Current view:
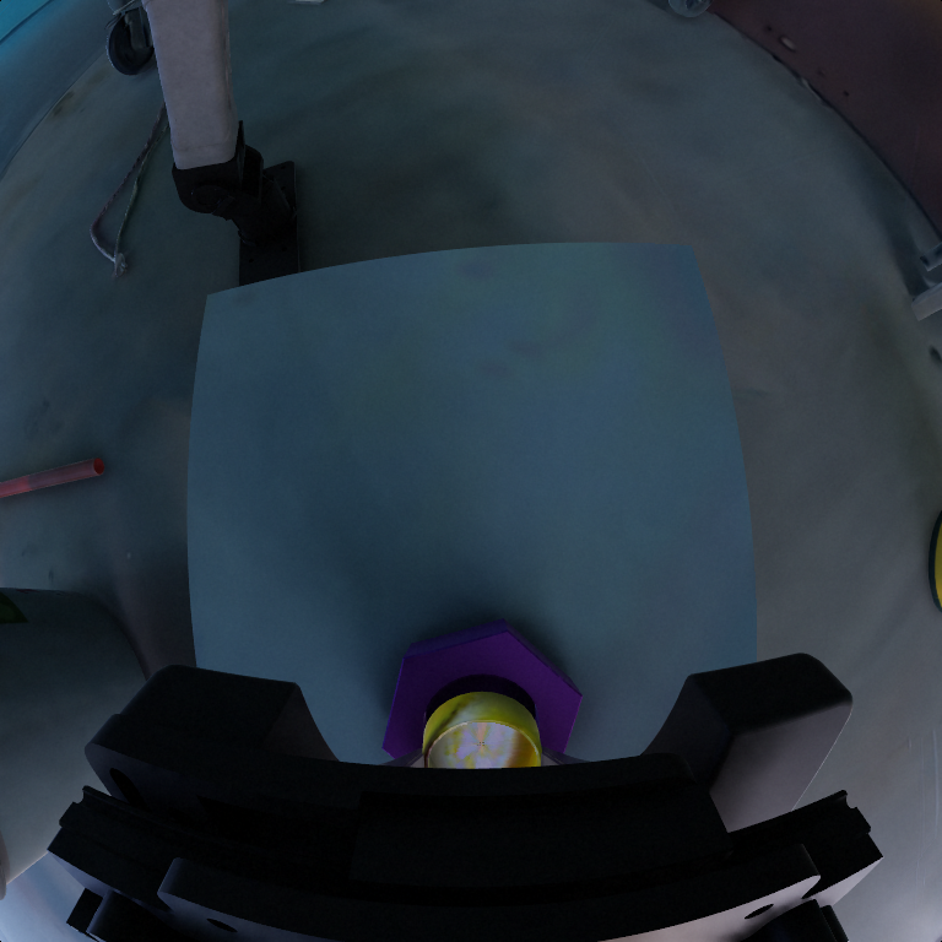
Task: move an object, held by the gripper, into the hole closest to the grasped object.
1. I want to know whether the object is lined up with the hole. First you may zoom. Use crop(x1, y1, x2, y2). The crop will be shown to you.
crop(360, 620, 580, 840)
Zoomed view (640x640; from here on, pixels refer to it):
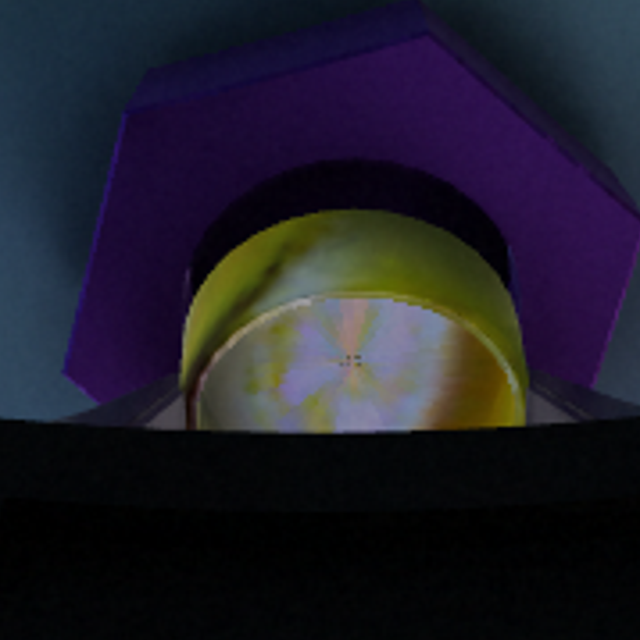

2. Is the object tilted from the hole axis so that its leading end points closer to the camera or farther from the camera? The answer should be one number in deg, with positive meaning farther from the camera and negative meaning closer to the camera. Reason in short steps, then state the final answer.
If it were straight, the object would be seen about 26° from end-on
It's seen about 30° from end-on
Its rear end leans 30 - 26 = 4° farther from the camera, so its leading end points closer to the camera
Answer: -4

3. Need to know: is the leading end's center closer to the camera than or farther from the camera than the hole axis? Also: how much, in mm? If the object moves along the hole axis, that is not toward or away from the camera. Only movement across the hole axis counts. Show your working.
Leading end at (351, 350), hole at (352, 312)
Gap along the axis ≈ 4.3 mm
Pushed straight in, it lands at (351, 335)
Its miss has a component of 23.1 px farther from the camera
Scale that way ≈ 7.31 px/mm
Offset = 23.1 / 7.31 = 3.2 mm
Answer: farther, 3.2 mm

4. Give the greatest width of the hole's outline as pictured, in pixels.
340 px

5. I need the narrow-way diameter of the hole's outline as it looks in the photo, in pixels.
292 px

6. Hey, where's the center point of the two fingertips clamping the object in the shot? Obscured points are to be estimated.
(344, 401)

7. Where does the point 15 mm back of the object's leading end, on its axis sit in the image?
(355, 416)

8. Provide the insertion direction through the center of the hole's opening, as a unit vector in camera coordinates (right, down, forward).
[0.00, 0.14, 0.99]
